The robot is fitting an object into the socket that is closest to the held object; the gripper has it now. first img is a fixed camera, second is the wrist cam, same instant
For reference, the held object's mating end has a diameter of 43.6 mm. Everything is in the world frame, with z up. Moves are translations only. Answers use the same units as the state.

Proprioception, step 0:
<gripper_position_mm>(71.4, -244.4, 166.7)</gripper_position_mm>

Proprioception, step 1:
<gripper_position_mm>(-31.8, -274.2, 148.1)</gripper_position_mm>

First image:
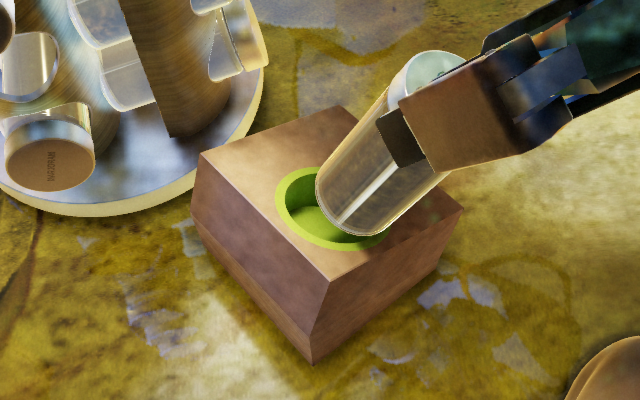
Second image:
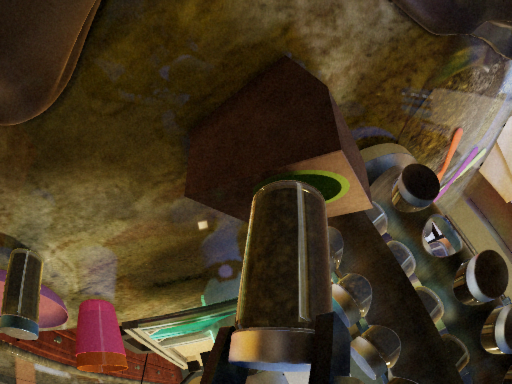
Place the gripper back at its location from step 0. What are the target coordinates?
(71.4, -244.4, 166.7)
